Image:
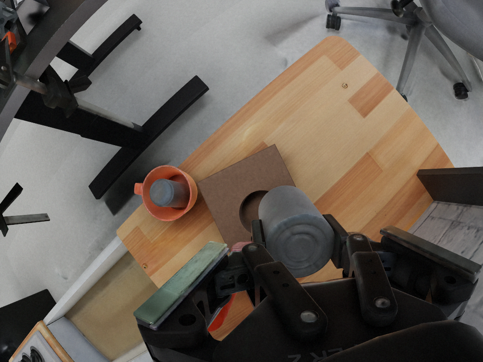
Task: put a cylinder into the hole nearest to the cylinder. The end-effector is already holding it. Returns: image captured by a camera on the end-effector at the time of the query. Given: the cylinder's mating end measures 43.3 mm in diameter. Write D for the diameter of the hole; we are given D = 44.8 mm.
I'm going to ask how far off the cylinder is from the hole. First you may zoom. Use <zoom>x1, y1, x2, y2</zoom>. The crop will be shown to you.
<zoom>200, 130, 370, 300</zoom>
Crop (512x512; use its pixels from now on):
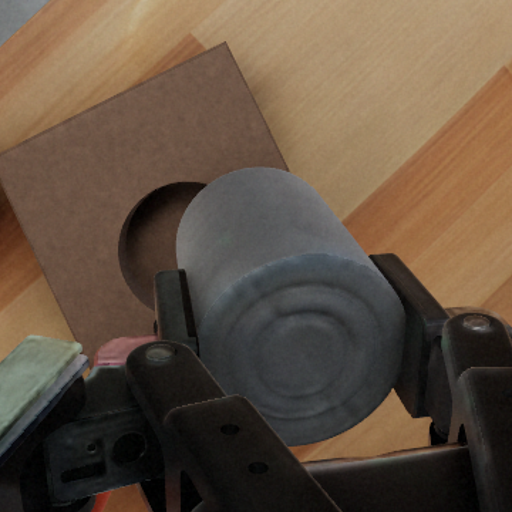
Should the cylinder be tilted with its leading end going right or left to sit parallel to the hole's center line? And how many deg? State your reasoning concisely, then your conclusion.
Leading end at (255, 244)
50 mm back along its center line: (291, 330)
If it were straight, that would be at (267, 268)
The difference has a component of 27.1 px right
At about 4.84 px/mm, that's 27.1 / 4.84 = 5.6 mm
Its back end leans asin(5.6 / 50) = 6° that way, so its leading end points left
So: right, 6°
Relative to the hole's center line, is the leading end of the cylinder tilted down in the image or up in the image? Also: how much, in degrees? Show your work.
Leading end at (255, 244)
50 mm back along its center line: (291, 330)
If it were straight, that would be at (267, 268)
The difference has a component of 63.4 px down in the image
At about 4.79 px/mm, that's 63.4 / 4.79 = 13.2 mm
Its back end leans asin(13.2 / 50) = 15° that way, so its leading end points up in the image
So: up, 15°
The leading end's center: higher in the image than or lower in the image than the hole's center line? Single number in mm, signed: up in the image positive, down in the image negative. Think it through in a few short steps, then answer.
Leading end at (255, 244), hole at (187, 251)
Gap along the axis ≈ 38.4 mm
Pushed straight in, it lands at (250, 231)
Its miss has a component of 19.6 px up in the image
Scale that way ≈ 3.11 px/mm
Offset = 19.6 / 3.11 = 6.3 mm
So: 6.3
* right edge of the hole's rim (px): (256, 251)
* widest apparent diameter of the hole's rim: 139 px
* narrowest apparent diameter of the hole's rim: 137 px
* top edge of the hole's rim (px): (187, 181)
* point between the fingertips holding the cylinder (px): (276, 297)
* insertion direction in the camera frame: [0.13, 0.02, 0.99]
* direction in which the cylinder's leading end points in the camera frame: [0.01, -0.25, 0.97]
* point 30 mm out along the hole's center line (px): (182, 263)
